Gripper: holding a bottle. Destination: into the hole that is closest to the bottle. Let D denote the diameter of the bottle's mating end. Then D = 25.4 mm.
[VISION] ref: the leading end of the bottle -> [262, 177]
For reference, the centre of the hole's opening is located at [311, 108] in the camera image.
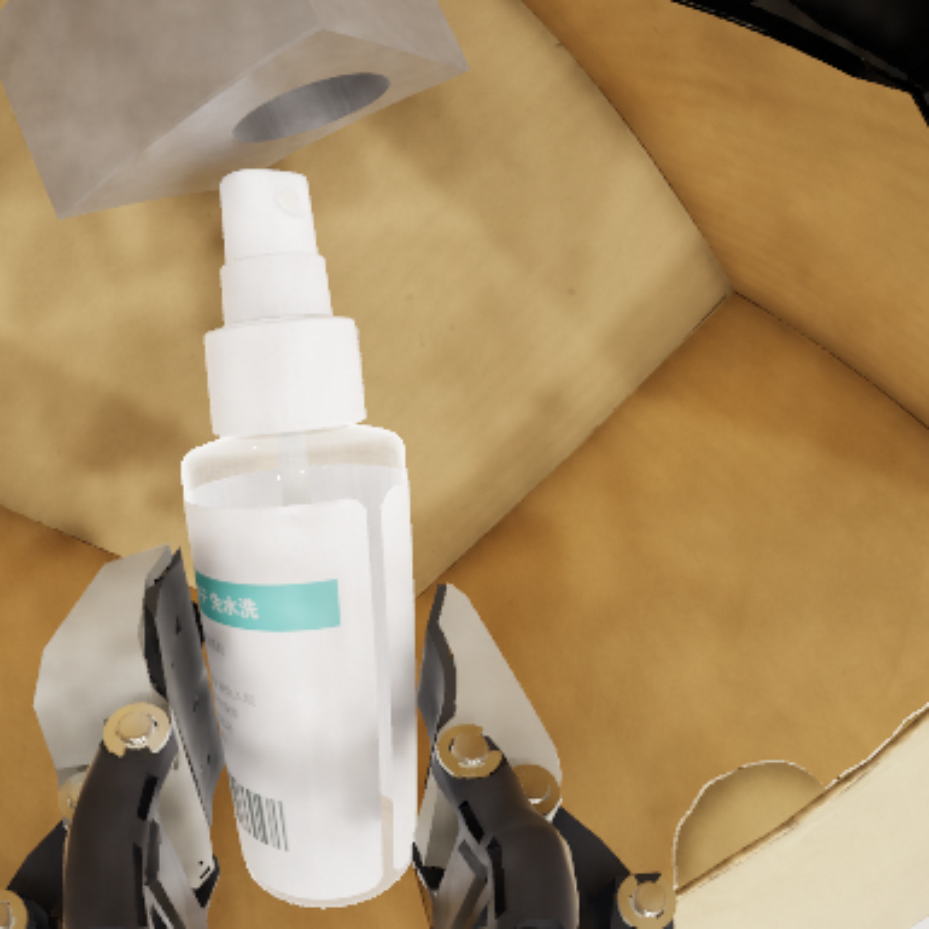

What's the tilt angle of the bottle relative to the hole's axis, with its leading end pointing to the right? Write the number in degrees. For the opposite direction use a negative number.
15

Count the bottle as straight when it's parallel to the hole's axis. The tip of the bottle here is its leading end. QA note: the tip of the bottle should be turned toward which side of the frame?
Left

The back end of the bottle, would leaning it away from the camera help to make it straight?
Yes

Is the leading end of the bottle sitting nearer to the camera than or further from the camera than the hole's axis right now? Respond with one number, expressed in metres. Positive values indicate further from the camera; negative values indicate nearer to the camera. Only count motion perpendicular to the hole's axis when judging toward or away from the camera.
0.0063

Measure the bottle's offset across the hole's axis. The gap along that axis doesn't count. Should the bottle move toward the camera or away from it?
toward
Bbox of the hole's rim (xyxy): [232, 73, 390, 142]
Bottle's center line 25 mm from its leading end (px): [277, 313]
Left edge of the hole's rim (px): [233, 138]
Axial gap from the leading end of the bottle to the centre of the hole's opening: 0.0071 m
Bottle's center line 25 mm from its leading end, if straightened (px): [314, 305]
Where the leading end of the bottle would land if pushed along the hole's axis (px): [247, 142]
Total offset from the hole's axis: 0.0136 m
